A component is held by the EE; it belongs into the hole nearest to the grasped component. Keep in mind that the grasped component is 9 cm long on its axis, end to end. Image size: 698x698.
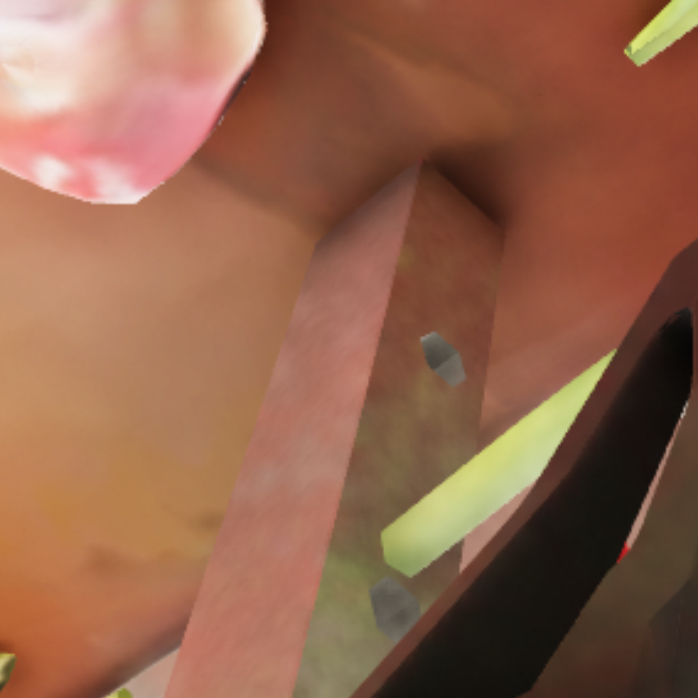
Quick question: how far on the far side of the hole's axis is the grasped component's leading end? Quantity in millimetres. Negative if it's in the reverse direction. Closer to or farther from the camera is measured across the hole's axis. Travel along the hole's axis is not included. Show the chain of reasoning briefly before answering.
Leading end at (404, 548), hole at (398, 613)
Gap along the axis ≈ 6.6 mm
Pushed straight in, it lands at (370, 572)
Its miss has a component of 2.4 px towards the camera
Scale that way ≈ 4.54 px/mm
Offset = 2.4 / 4.54 = 0.5 mm
Answer: -0.5

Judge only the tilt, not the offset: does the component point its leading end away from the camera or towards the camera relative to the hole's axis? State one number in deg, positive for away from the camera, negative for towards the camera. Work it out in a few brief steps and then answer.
If it were straight, the component would be seen about 56° from end-on
It's seen about 39° from end-on
Its rear end leans 56 - 39 = 17° towards the camera, so its leading end points away from the camera
Answer: 17

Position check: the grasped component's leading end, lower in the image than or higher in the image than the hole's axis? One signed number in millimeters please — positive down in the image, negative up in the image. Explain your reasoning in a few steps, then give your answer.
Leading end at (404, 548), hole at (398, 613)
Gap along the axis ≈ 6.6 mm
Pushed straight in, it lands at (370, 572)
Its miss has a component of 49.4 px up in the image
Scale that way ≈ 7.74 px/mm
Offset = 49.4 / 7.74 = 6.4 mm
Answer: -6.4

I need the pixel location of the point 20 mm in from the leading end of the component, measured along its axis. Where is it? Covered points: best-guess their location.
(489, 485)

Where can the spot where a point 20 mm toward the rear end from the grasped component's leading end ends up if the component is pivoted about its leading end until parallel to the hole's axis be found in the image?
(514, 471)
